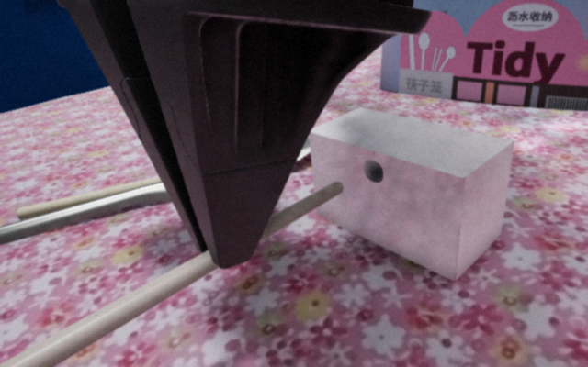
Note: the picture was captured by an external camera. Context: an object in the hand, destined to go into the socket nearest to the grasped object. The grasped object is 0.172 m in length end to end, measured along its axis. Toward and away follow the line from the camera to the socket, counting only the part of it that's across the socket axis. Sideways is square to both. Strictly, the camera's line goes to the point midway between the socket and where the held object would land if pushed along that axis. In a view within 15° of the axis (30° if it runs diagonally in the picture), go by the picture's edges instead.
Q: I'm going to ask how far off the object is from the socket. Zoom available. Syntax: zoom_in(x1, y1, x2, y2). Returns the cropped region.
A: zoom_in(270, 100, 430, 260)
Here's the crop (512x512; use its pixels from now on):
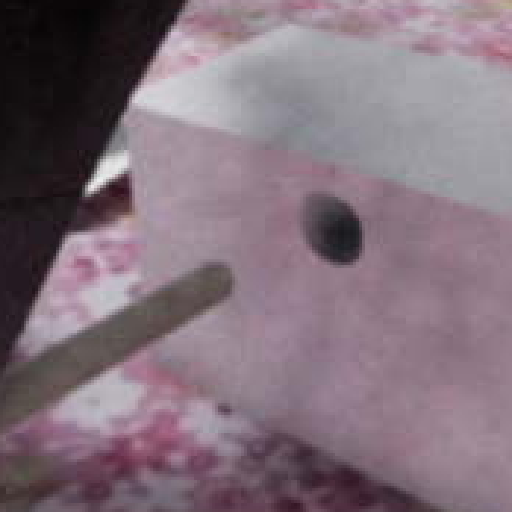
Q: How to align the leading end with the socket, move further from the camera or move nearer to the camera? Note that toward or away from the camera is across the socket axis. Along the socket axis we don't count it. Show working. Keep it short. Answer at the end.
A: Leading end at [222, 276], socket at [330, 228]
Gap along the axis ≈ 19.0 mm
Pushed straight in, it lands at [332, 213]
Its miss has a component of 9.4 px nearer to the camera
Scale that way ≈ 5.94 px/mm
Offset = 9.4 / 5.94 = 1.6 mm
Answer: Further
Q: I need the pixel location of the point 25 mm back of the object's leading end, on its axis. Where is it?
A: [52, 374]
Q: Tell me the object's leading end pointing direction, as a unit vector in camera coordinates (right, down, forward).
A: [0.74, -0.39, 0.55]
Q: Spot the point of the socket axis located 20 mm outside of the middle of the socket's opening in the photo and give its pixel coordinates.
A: [215, 297]
